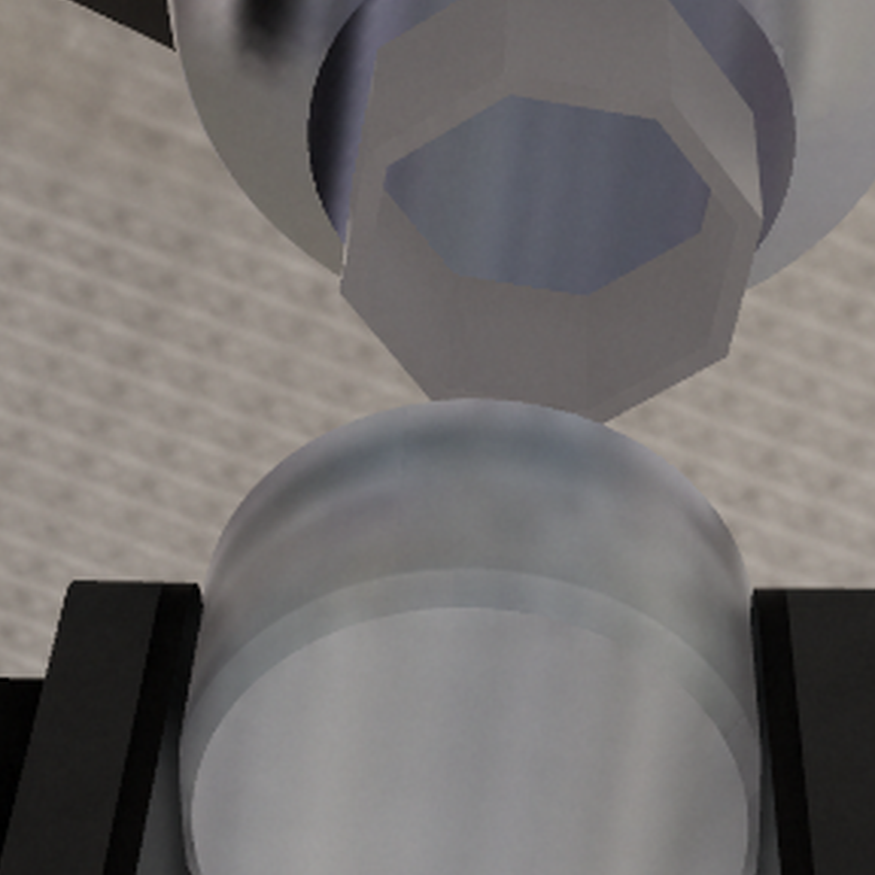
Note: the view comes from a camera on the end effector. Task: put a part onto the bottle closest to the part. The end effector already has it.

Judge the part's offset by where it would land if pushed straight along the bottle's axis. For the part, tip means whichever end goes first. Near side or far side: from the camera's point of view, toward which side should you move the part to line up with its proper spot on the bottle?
Near side
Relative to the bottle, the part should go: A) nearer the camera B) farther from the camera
A
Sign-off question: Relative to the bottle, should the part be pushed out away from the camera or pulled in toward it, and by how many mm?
In toward the camera, 11.7 mm
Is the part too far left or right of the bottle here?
left
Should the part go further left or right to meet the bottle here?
right
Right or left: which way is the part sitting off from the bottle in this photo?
left
